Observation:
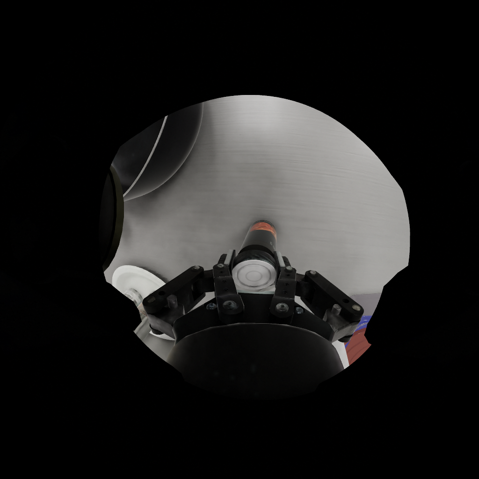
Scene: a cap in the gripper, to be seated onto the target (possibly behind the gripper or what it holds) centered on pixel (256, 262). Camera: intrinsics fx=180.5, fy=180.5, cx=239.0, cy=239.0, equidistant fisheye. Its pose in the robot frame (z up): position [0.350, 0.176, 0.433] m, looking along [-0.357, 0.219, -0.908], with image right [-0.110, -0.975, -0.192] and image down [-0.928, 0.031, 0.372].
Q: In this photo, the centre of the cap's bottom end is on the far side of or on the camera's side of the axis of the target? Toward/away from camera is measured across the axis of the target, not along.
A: Camera's side
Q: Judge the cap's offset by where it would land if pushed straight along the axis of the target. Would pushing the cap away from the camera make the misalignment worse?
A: No
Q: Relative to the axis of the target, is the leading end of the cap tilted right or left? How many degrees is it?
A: Left, 9 degrees
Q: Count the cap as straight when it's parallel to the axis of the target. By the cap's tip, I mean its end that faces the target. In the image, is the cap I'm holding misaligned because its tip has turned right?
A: No
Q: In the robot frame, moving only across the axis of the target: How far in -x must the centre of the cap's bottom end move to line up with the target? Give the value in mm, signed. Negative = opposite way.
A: 4
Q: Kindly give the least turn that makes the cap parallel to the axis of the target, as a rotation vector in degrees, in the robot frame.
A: [-5, 17, 0]
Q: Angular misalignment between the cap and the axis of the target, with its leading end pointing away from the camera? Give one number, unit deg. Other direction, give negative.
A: -15
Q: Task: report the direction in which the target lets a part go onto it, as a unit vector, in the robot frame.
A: [0.00, 0.00, -1.00]
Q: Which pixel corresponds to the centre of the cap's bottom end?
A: (254, 265)
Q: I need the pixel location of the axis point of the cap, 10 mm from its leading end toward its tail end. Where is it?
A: (253, 274)
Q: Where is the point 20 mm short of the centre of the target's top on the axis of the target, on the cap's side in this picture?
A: (253, 273)
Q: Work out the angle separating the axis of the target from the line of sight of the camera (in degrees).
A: 30 degrees
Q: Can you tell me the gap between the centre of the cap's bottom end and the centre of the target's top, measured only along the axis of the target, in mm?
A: 12 mm
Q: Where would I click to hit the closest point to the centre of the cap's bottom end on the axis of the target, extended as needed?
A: (254, 269)
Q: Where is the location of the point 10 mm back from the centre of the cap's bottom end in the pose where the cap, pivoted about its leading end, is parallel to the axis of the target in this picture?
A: (252, 271)
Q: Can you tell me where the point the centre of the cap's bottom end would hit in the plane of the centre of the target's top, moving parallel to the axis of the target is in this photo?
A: (255, 259)
